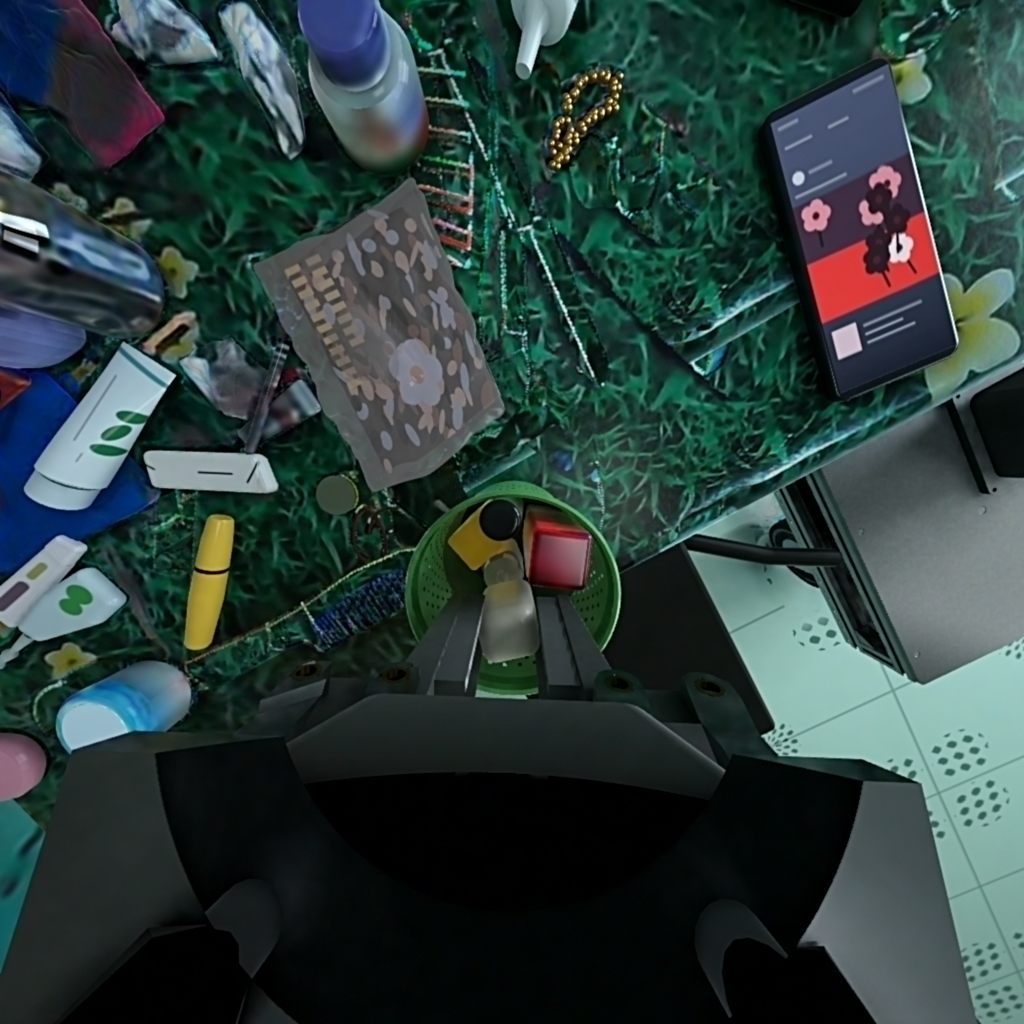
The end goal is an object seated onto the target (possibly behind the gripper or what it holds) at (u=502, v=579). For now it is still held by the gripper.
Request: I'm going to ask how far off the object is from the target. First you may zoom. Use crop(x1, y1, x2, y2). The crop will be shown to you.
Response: crop(460, 560, 560, 660)
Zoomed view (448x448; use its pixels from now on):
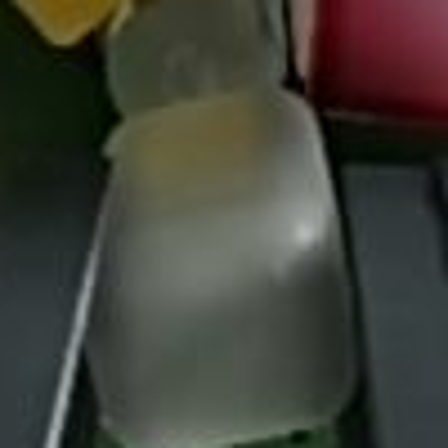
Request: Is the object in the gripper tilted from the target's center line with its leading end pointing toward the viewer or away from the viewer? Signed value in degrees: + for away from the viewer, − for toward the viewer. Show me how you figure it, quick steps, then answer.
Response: If it were straight, the object would be seen about 23° from end-on
It's seen about 20° from end-on
Its back end leans 23 - 20 = 3° toward the viewer, so its leading end points away from the viewer
Final answer: +3
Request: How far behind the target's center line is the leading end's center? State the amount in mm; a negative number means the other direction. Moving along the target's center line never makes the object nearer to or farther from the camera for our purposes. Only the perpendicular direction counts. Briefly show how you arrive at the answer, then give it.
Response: Leading end at (222, 193), target at (188, 85)
Gap along the axis ≈ 32.2 mm
Pushed straight on, it lands at (226, 84)
Its miss has a component of 3.7 px toward the viewer
Scale that way ≈ 7.99 px/mm
Offset = 3.7 / 7.99 = 0.5 mm
Final answer: -0.5
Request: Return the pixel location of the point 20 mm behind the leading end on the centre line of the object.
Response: (219, 275)
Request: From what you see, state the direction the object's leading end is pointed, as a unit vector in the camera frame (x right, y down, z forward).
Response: [0.01, -0.11, 0.99]
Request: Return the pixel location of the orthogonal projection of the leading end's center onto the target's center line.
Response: (177, 194)
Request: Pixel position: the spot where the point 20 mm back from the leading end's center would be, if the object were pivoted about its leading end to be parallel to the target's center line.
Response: (219, 285)
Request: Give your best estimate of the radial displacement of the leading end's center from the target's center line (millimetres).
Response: 4.5
